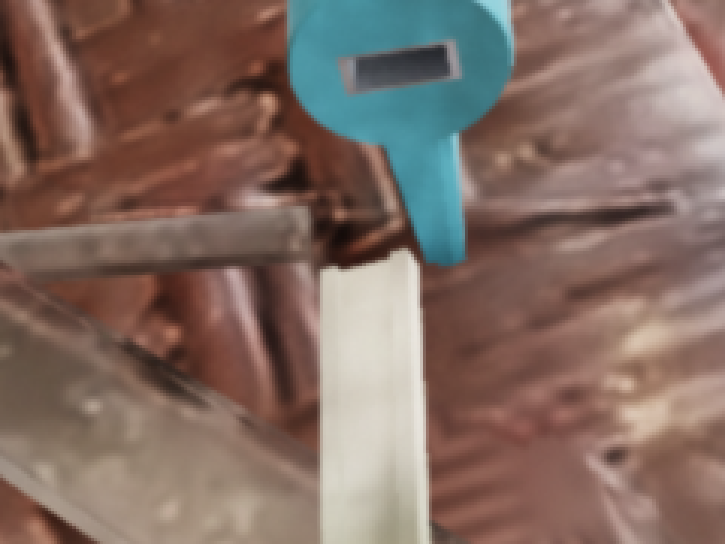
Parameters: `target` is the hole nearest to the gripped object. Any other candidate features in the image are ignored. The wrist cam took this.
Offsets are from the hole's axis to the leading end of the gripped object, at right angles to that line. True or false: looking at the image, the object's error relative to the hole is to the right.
False

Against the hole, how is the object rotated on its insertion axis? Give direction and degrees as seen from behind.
Anticlockwise 10°

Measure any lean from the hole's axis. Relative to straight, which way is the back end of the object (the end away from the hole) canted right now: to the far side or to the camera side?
Far side
